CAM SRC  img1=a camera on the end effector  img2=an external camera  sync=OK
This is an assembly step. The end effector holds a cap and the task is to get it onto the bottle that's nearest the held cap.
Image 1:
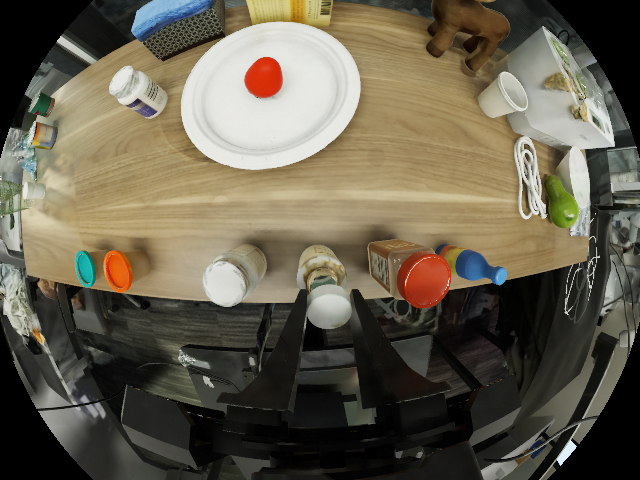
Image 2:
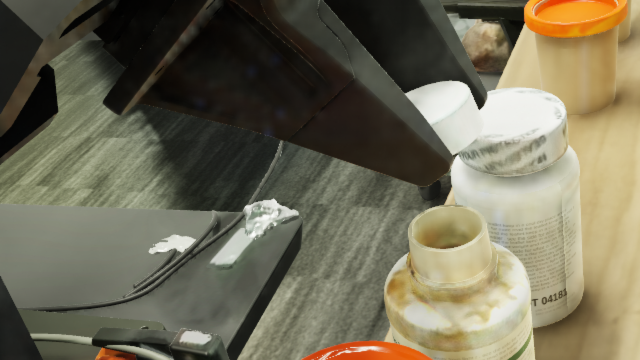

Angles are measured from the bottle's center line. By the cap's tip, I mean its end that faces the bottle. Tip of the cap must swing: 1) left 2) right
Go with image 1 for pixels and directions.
1

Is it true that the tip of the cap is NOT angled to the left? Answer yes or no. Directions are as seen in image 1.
yes

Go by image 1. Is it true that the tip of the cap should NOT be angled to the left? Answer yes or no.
no

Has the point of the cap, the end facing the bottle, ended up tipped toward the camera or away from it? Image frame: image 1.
Toward the camera
